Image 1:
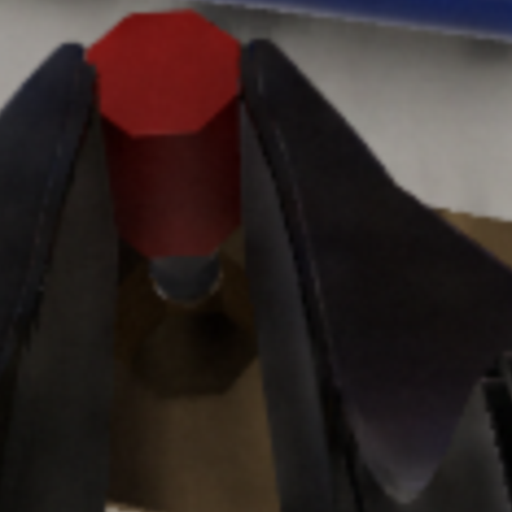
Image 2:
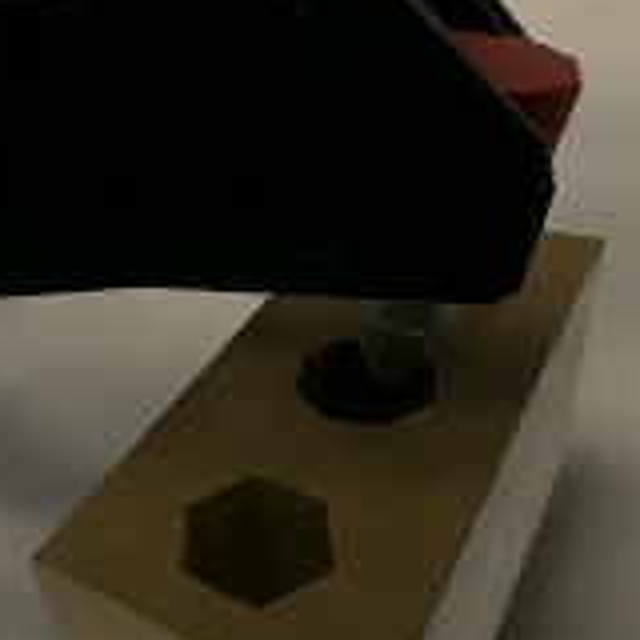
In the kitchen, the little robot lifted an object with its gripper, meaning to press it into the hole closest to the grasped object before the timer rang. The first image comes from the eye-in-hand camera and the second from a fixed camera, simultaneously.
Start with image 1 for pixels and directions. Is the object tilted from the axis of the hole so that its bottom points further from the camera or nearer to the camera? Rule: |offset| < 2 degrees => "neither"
nearer

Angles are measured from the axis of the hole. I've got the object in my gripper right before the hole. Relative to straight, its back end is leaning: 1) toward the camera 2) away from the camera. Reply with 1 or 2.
2

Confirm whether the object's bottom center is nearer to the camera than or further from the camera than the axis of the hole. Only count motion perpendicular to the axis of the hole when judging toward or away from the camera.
further

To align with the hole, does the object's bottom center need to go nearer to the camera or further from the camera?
nearer

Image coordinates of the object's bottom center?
(189, 296)

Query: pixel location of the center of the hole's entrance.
(188, 319)

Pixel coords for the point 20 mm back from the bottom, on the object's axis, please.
(172, 159)

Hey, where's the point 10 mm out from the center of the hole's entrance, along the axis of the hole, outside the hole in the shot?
(181, 281)

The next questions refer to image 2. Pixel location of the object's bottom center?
(383, 376)

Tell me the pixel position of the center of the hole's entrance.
(364, 379)

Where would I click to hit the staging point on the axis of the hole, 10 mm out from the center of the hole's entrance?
(363, 296)

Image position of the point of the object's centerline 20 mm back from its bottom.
(444, 196)

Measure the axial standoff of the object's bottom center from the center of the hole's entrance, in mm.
0.8

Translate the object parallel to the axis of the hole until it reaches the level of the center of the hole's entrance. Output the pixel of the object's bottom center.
(383, 382)

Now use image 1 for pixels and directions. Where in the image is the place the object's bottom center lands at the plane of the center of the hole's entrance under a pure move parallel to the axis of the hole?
(189, 299)
